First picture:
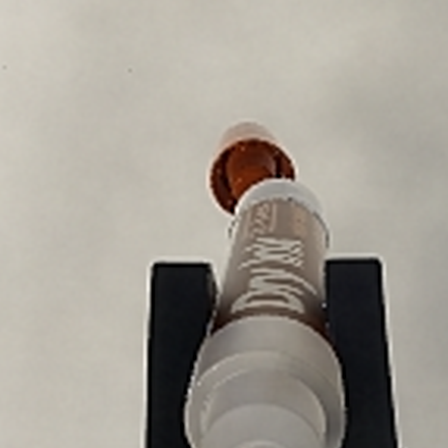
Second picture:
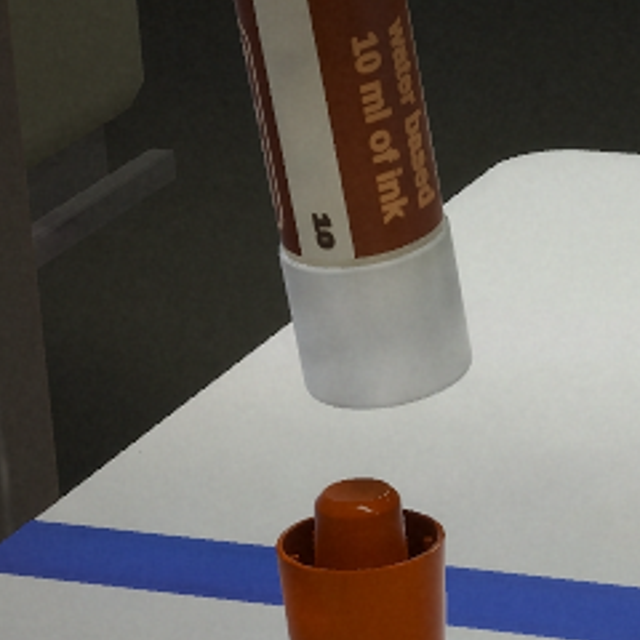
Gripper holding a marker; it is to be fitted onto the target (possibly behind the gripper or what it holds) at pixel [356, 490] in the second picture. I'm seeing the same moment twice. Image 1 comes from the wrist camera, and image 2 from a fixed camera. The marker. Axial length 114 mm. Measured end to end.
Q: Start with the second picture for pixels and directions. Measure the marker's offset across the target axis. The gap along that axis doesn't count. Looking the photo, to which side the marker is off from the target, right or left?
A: Right
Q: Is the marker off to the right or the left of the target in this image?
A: The right
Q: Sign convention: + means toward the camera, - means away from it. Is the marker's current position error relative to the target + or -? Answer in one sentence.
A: The error is -.
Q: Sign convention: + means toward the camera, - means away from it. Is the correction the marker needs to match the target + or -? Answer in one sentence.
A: The correction is +.
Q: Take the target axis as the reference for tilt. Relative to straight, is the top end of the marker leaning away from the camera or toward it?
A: It leans 4.4 degrees toward the camera.
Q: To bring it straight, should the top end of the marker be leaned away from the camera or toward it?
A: Lean it 4.4 degrees away from the camera.
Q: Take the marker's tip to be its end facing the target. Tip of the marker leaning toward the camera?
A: No
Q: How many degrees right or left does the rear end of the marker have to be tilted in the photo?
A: 5.7° right.
